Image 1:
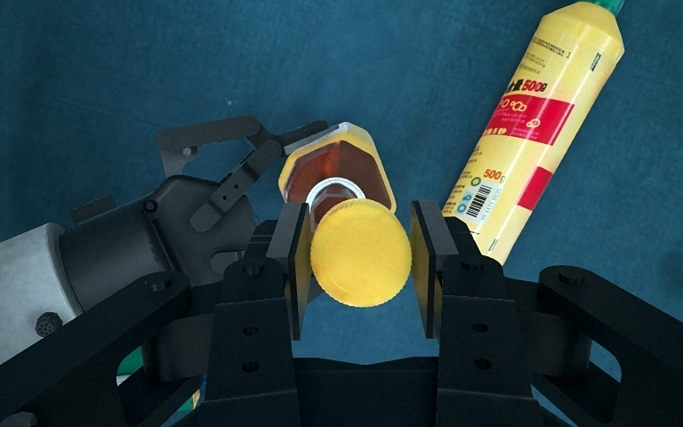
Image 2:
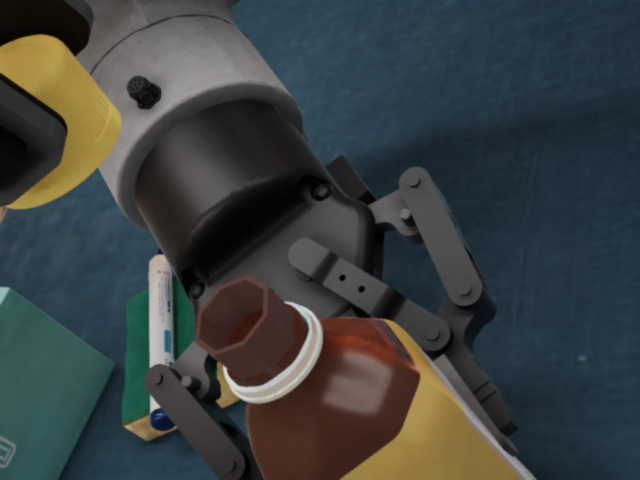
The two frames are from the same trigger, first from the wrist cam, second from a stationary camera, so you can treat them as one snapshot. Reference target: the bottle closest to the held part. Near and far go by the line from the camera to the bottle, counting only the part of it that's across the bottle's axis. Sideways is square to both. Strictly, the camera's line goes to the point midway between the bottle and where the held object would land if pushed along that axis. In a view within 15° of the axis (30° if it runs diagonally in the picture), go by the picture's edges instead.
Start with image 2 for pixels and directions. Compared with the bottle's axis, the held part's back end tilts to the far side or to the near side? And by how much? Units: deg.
4° to the near side
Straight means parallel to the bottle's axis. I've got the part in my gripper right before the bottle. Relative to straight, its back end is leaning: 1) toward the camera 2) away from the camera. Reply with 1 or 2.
1
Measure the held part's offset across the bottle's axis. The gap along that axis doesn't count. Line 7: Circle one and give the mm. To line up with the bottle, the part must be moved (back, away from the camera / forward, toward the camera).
Back, away from the camera, 12.6 mm
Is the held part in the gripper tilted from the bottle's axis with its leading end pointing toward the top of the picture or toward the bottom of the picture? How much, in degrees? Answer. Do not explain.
5° down
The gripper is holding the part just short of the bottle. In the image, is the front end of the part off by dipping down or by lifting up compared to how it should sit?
down
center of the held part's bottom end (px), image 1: [361, 245]
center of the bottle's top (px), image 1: [335, 219]
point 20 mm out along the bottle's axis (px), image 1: [334, 230]
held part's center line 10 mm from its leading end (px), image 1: [362, 250]
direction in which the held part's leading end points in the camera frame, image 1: [0.02, -0.09, 1.00]
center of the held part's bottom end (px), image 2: [58, 154]
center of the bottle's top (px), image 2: [230, 314]
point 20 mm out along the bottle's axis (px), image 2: [184, 272]
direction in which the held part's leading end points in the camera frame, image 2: [0.40, 0.61, 0.68]
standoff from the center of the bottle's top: 71.6 mm
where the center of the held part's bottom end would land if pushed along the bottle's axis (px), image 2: [254, 334]
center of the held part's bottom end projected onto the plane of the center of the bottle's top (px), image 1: [358, 202]
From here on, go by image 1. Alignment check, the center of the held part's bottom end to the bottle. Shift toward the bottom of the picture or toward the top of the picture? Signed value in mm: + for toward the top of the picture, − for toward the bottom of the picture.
-7.9
